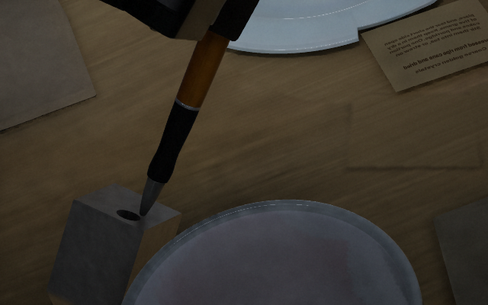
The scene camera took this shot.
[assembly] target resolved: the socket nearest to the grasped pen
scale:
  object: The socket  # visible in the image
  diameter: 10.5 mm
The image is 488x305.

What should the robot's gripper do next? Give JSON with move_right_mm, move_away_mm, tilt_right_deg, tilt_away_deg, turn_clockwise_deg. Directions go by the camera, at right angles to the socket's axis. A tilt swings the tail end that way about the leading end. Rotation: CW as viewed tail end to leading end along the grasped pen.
{"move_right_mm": -5.3, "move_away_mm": -3.3, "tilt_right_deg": -5, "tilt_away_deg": 2, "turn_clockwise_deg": 0}
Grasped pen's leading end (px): (142, 215)
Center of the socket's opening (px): (128, 215)
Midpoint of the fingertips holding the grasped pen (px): (228, 5)
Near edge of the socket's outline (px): (127, 219)
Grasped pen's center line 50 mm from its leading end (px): (185, 108)
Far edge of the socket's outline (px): (129, 211)
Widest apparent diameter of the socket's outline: 25 px
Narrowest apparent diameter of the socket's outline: 9 px
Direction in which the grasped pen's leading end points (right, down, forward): [-0.37, 0.87, 0.31]

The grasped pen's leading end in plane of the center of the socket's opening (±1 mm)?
Yes
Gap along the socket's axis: 0.7 mm
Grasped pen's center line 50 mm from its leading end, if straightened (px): (176, 104)
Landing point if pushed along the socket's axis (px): (141, 216)
